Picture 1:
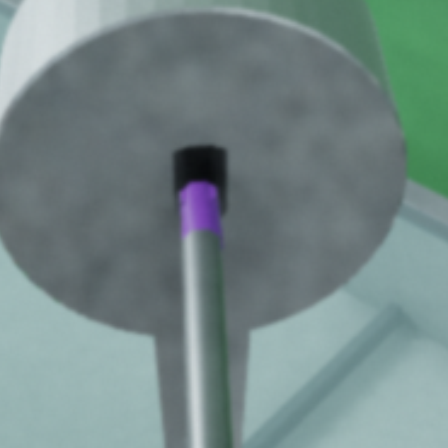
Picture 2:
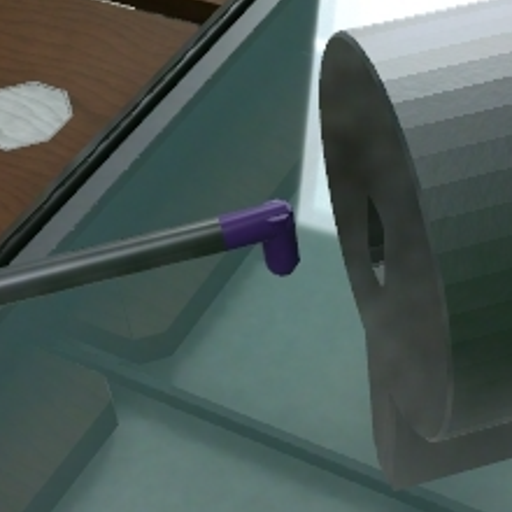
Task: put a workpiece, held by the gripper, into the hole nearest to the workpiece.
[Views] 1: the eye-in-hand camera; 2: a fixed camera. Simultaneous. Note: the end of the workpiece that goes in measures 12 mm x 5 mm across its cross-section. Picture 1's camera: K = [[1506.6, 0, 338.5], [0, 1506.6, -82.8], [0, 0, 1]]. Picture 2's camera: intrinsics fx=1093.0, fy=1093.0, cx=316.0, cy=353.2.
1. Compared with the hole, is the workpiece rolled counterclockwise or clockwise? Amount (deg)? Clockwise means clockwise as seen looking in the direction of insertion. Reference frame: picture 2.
5° counterclockwise
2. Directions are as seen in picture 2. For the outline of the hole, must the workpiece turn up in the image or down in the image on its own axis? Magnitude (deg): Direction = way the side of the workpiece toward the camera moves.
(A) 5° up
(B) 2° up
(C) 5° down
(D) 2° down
C
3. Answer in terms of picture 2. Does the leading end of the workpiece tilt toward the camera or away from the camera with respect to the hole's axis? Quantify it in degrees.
1° toward
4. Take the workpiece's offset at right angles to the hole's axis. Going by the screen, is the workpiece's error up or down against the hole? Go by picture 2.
The error is up on the screen.
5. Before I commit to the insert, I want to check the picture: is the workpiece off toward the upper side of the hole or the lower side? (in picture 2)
It's off toward the upper side in the picture.
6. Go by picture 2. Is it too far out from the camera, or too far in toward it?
Too far in toward the camera, 3.7 mm.
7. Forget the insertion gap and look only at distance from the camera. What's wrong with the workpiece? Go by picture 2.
Too close to the camera.
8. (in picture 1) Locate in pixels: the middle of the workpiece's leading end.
[201, 211]
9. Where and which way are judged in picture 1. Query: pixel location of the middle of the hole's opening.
[200, 186]
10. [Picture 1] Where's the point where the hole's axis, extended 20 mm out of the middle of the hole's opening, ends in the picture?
[206, 279]
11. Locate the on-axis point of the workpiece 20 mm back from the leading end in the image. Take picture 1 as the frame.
[206, 314]
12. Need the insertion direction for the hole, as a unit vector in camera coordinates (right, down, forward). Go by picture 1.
[-0.12, -0.49, 0.87]
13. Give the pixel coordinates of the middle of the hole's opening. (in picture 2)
[376, 242]
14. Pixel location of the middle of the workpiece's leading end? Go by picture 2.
[295, 235]
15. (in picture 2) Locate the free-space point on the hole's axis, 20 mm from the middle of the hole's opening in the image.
[247, 274]
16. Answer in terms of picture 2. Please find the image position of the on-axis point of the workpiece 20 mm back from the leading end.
[161, 268]
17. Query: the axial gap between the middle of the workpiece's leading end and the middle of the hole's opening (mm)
12.2
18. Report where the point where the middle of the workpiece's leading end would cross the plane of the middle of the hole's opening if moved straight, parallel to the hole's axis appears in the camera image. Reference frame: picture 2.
[375, 216]
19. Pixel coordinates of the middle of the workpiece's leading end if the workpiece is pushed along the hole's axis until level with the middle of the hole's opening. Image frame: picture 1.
[198, 157]
